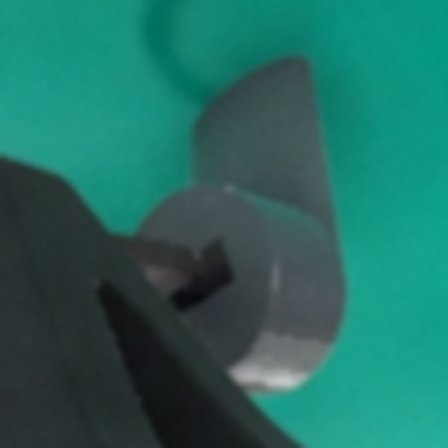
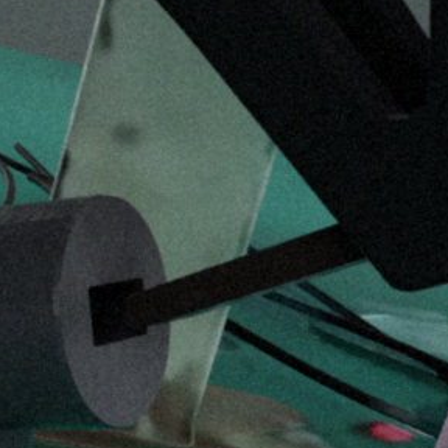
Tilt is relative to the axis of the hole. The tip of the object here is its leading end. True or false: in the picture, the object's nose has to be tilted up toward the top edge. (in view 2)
True
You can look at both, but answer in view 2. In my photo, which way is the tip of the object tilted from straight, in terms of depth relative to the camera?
Away from the camera
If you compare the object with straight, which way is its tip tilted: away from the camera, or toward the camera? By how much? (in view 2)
Away from the camera, 11.7 degrees
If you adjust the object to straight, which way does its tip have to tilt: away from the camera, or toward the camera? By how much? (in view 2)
Toward the camera, 11.7 degrees
